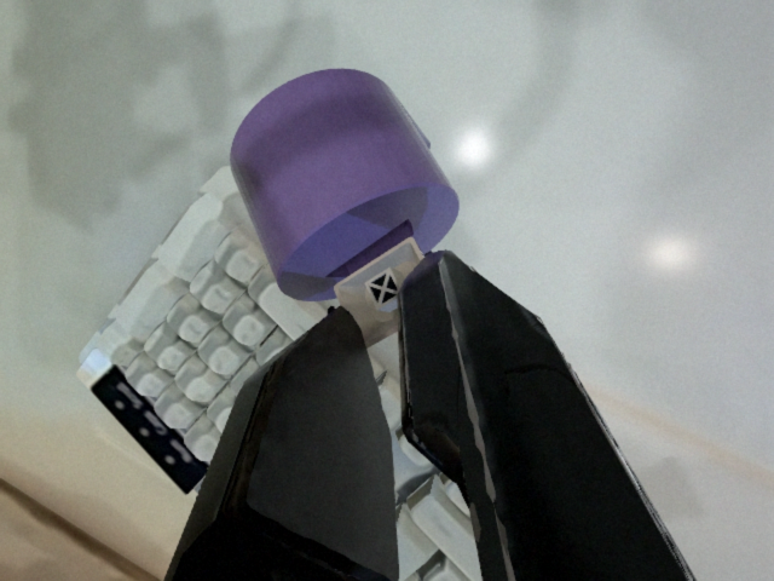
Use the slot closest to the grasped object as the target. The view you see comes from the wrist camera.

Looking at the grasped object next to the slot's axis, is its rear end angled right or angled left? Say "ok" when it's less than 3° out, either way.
ok

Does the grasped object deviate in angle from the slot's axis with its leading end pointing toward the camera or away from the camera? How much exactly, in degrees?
Away, 2°

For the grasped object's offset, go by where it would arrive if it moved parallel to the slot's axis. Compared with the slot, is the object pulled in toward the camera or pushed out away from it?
Pushed out

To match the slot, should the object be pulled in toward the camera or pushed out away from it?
Pulled in

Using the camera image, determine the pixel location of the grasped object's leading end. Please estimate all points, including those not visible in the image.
[378, 265]

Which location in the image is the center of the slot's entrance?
[373, 252]

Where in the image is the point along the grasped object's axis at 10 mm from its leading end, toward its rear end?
[394, 300]

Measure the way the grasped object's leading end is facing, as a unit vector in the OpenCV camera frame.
[-0.40, -0.86, 0.32]

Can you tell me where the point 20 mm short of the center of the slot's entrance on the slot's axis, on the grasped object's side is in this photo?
[411, 325]

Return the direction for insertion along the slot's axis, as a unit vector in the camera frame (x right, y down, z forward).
[-0.43, -0.85, 0.29]

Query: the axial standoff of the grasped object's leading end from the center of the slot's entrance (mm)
2 mm

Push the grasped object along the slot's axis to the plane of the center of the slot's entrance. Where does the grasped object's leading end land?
[374, 257]
